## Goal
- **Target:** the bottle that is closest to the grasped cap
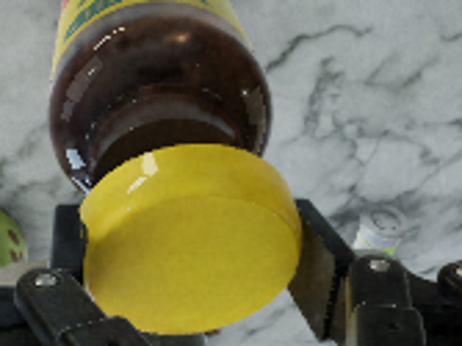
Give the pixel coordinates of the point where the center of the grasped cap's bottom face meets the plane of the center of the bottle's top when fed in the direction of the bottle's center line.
[174, 162]
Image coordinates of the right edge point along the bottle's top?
[253, 175]
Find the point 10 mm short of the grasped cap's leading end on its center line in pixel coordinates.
[191, 258]
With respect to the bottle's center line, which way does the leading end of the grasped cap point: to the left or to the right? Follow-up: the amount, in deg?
1 deg left
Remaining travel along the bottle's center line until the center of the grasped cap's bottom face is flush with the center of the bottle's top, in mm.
30 mm
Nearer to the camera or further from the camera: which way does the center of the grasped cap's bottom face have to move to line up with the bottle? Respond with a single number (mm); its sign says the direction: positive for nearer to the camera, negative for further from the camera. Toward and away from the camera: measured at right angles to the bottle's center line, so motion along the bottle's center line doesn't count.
-10
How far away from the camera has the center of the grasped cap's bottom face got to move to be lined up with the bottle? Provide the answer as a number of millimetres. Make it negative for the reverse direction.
10
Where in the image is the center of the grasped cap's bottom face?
[185, 228]
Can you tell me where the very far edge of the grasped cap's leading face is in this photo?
[195, 294]
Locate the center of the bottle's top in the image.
[172, 189]
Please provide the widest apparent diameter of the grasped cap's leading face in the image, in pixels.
220
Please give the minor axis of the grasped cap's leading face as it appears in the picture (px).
150
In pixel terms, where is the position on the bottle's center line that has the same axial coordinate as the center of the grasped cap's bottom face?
[182, 257]
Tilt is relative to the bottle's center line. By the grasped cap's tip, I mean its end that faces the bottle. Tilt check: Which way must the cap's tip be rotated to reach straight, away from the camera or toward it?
The tip must be rotated 7° away from the camera.
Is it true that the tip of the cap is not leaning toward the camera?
No
